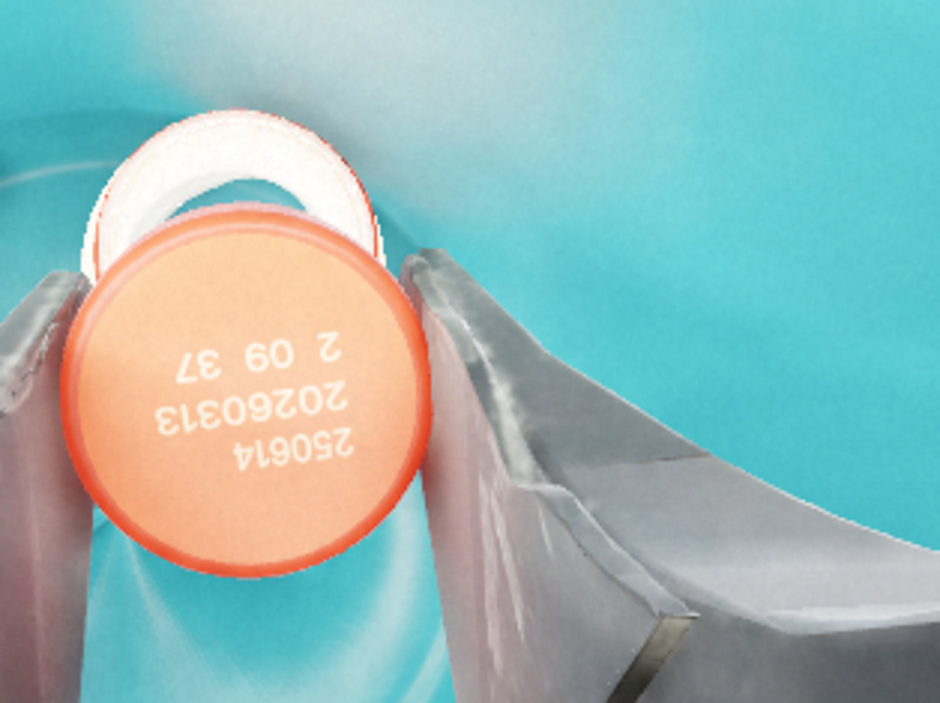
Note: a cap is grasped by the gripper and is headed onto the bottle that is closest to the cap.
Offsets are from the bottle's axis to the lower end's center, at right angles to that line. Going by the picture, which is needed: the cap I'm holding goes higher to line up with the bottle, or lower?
higher

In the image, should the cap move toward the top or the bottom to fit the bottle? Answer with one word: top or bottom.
top

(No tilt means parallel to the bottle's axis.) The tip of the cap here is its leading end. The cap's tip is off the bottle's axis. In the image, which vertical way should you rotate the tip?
Down

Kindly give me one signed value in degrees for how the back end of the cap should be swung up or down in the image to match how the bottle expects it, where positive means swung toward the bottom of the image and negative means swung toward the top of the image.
-9°

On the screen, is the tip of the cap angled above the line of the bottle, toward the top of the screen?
Yes

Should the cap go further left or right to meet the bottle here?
left
